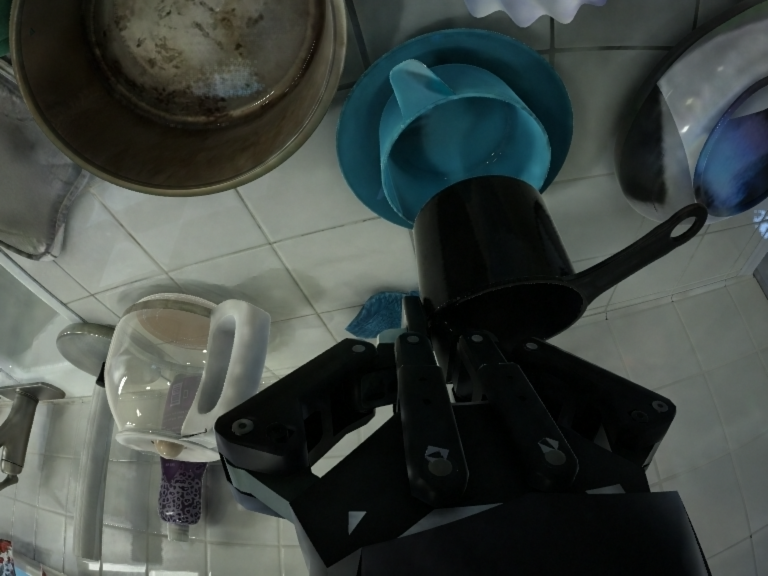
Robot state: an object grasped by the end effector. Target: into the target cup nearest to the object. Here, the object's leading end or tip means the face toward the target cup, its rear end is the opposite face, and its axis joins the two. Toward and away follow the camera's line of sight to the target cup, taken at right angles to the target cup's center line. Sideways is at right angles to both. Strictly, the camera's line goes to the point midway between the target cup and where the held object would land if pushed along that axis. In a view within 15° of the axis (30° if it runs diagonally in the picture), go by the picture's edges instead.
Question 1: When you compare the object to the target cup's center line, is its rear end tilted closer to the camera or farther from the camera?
Farther
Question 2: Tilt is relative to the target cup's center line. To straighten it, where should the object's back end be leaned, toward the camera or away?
It should be leaned toward the camera.
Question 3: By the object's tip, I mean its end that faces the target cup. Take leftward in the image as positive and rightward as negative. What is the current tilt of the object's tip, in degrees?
-3°
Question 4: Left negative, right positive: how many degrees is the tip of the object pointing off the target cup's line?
3°
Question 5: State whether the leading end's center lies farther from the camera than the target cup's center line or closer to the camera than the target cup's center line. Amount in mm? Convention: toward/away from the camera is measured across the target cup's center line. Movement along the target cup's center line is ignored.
Farther, 14 mm
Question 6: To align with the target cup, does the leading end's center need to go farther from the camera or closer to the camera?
Closer
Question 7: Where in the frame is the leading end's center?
[479, 220]
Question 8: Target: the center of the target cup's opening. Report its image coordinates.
[469, 172]
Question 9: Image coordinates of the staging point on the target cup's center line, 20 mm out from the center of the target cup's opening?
[479, 197]
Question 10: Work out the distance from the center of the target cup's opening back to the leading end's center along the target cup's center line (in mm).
22 mm
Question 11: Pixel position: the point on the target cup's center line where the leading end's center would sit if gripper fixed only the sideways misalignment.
[480, 199]
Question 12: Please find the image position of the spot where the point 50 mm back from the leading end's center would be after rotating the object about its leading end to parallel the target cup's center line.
[505, 299]
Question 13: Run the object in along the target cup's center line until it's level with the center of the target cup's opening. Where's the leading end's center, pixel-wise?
[469, 193]
